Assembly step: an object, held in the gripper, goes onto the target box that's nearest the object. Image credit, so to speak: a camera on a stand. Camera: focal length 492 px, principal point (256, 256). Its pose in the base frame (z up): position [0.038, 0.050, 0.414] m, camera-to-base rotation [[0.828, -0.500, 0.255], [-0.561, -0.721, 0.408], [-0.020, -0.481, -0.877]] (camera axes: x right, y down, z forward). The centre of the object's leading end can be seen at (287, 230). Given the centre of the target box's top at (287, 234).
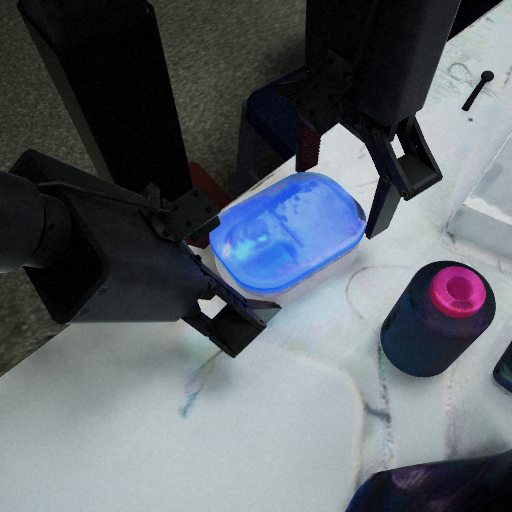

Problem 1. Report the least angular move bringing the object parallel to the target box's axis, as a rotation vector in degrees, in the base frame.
[5, -1, 0]

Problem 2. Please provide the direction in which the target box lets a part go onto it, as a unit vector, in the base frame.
[0.00, 0.00, -1.00]

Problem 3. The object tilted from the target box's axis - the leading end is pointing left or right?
Right

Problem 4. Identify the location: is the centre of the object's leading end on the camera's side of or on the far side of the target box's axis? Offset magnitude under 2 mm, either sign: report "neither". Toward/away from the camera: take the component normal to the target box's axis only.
neither

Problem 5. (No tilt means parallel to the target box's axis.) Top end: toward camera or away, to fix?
toward

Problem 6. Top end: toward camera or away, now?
away
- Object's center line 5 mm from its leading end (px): (287, 226)
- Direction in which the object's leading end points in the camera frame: [0.06, 0.55, 0.83]
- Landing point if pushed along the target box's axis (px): (287, 233)
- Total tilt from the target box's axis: 5°
